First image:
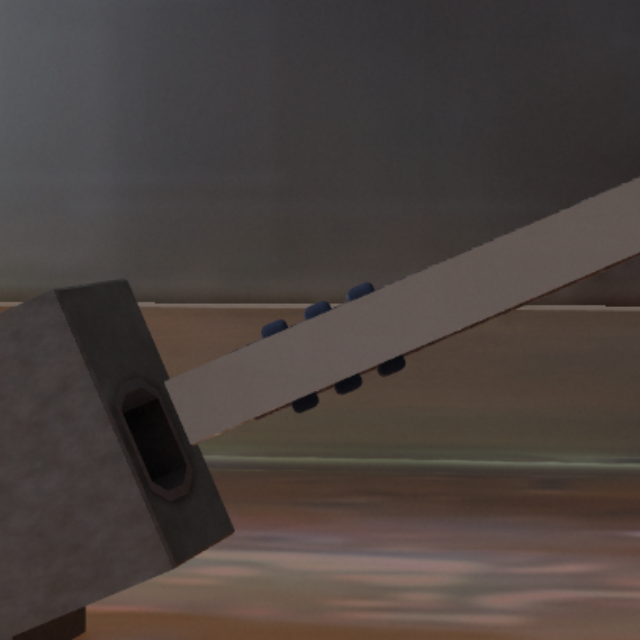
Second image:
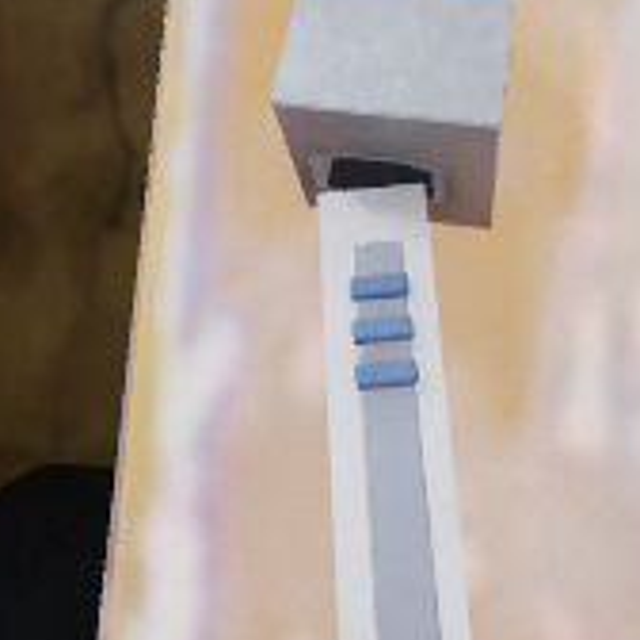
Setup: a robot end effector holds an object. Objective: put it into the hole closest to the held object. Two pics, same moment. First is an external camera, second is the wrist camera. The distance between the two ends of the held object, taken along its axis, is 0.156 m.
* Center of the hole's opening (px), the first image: (155, 438)
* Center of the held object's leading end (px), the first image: (179, 414)
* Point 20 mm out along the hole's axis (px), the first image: (274, 387)
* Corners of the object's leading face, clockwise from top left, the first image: (163, 381), (168, 385), (194, 445), (190, 444)
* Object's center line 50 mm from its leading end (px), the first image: (486, 282)
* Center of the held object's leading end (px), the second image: (372, 199)
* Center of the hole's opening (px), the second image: (377, 179)
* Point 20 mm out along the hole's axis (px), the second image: (359, 283)
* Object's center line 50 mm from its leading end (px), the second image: (398, 506)
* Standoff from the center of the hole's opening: 5.0 mm
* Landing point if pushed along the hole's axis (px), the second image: (377, 175)
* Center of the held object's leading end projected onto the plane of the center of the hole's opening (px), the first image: (150, 426)
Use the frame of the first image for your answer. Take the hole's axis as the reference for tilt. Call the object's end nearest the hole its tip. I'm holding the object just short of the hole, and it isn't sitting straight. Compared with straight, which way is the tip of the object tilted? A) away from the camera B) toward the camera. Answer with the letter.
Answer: B
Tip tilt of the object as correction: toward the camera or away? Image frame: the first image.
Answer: As correction, the tip should be tilted 13.8° away from the camera.
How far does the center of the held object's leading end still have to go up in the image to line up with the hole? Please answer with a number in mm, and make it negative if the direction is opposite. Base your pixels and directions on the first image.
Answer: -1.9
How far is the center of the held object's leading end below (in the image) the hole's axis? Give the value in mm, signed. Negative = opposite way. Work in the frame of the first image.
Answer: -1.9
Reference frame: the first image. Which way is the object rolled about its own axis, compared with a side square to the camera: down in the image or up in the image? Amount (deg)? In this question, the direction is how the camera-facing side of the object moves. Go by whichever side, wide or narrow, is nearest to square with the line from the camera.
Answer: Up, 1.6°
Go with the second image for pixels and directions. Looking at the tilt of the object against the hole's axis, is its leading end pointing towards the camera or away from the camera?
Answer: Away
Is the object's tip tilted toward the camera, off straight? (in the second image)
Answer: No.
